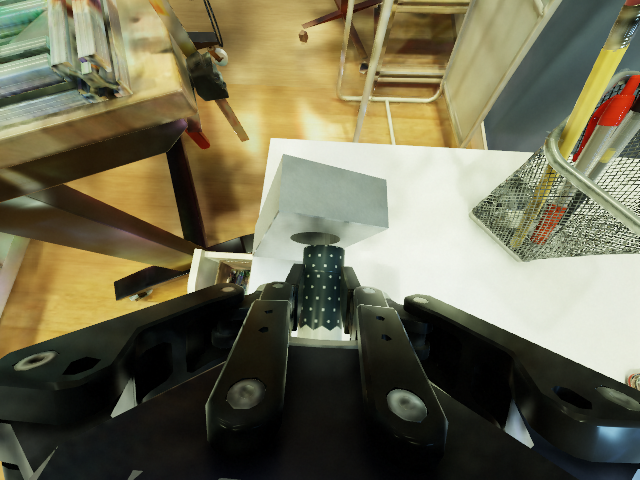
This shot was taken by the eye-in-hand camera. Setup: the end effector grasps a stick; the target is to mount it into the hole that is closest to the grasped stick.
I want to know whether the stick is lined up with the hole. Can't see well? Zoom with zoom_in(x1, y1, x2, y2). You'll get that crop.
zoom_in(230, 190, 410, 370)
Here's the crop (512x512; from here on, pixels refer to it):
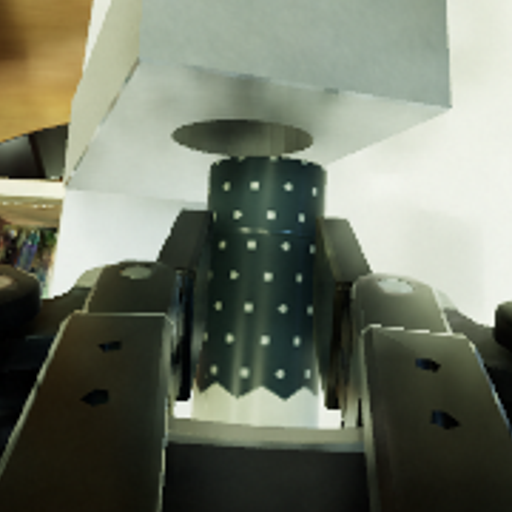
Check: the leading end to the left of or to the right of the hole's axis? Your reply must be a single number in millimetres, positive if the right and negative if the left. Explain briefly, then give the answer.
Leading end at (268, 168), hole at (242, 140)
Gap along the axis ≈ 6.0 mm
Pushed straight in, it lands at (268, 141)
Its miss has a component of 26.1 px to the right
Scale that way ≈ 4.49 px/mm
Offset = 26.1 / 4.49 = 5.8 mm
Answer: +5.8
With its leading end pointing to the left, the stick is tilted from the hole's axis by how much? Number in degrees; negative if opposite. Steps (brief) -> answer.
Leading end at (268, 168)
50 mm back along its center line: (258, 409)
If it were straight, that would be at (261, 410)
The difference has a component of 3.3 px to the left
At about 4.95 px/mm, that's 3.3 / 4.95 = 0.7 mm
Its rear end leans asin(0.7 / 50) = 1° that way, so its leading end points to the right
Answer: -1
